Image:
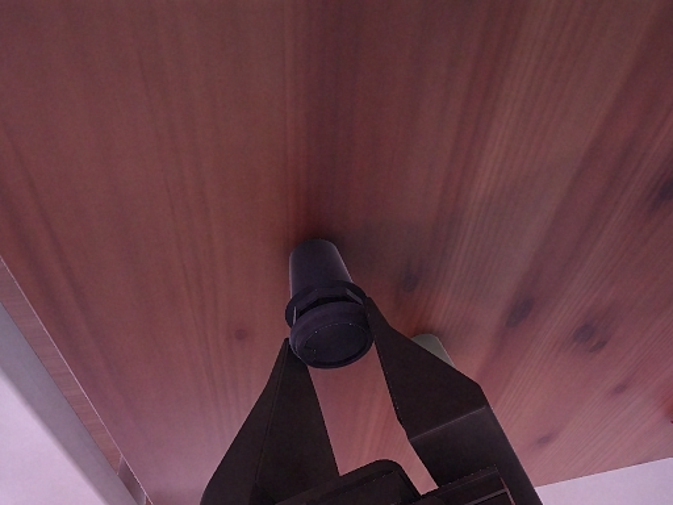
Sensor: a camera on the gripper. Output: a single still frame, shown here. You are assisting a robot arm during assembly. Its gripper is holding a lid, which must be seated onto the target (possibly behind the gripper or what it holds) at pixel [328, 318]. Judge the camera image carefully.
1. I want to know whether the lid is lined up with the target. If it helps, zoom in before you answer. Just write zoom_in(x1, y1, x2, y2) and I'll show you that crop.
zoom_in(250, 230, 410, 390)
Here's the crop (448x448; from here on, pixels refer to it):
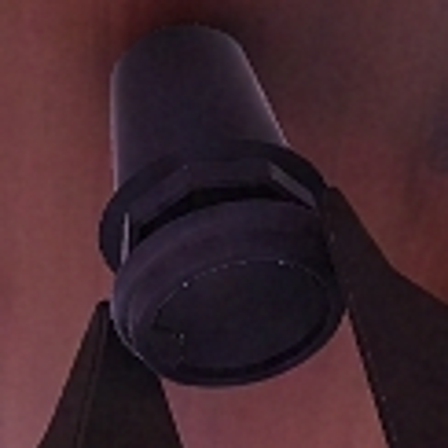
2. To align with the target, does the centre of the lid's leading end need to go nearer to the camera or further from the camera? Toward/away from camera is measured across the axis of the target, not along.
Nearer
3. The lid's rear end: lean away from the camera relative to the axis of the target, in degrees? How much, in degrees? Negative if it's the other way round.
-1
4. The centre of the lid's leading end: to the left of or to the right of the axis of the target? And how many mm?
0 mm
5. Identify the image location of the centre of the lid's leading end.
(232, 285)
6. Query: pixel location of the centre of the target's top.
(220, 246)
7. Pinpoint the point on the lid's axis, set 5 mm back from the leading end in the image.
(239, 312)
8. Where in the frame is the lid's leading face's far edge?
(249, 355)
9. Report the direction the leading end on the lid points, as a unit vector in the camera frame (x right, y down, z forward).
[-0.20, -0.63, 0.75]
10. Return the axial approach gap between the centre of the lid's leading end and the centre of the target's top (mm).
6 mm
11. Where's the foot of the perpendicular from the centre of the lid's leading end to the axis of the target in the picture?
(227, 276)
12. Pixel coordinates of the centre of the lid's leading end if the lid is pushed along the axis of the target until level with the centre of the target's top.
(224, 255)
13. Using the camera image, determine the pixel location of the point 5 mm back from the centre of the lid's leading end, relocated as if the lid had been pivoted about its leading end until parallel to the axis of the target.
(239, 312)
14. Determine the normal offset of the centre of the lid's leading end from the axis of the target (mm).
2 mm
